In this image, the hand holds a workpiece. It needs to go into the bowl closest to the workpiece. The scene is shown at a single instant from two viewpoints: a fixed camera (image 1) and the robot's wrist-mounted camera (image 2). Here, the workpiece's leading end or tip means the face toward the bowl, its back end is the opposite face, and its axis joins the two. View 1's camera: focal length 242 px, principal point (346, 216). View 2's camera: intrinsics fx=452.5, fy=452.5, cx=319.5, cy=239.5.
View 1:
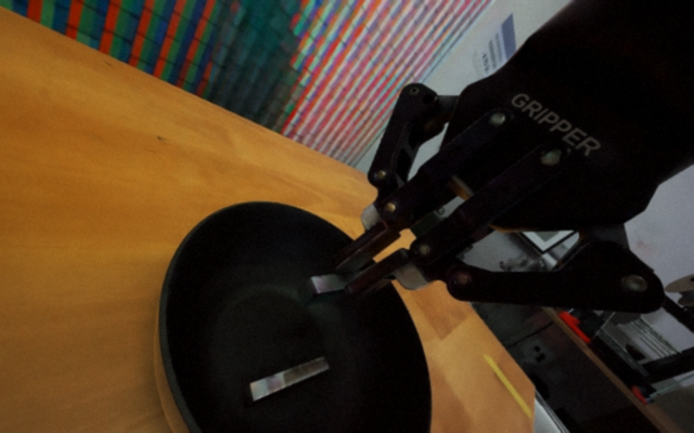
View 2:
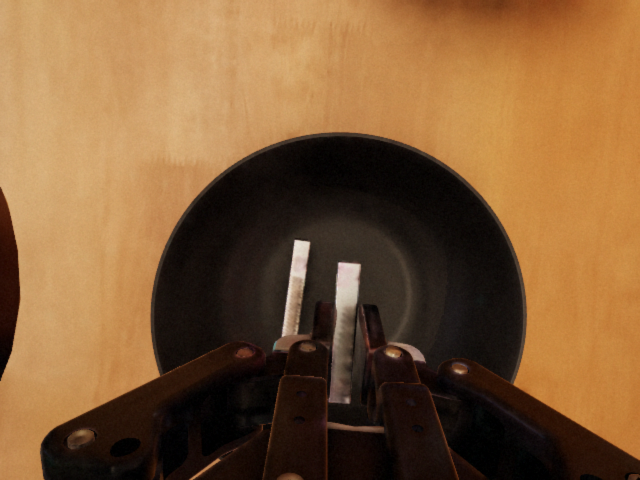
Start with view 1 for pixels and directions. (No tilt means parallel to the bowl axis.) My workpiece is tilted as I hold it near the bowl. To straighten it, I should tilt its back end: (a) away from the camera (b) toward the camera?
a

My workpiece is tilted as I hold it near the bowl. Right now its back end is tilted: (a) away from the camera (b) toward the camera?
b

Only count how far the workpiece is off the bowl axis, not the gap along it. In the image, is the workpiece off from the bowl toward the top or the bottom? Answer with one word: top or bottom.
top

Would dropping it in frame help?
Yes
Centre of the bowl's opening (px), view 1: (329, 300)
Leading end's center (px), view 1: (338, 290)
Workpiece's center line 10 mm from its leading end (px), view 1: (348, 281)
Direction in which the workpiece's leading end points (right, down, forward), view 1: [-0.60, 0.66, 0.46]
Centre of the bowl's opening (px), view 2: (340, 323)
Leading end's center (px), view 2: (343, 326)
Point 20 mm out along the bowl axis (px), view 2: (343, 336)
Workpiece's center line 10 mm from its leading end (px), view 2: (344, 331)
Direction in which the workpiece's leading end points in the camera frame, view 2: [0.01, -0.02, 1.00]
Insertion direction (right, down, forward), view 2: [-0.02, -0.09, 1.00]
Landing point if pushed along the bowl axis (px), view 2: (341, 320)
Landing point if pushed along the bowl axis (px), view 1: (327, 300)

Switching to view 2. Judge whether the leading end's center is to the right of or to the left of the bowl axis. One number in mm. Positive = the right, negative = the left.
1

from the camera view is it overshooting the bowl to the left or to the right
to the right

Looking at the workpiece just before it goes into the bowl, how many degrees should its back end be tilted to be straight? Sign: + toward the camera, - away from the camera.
-4°
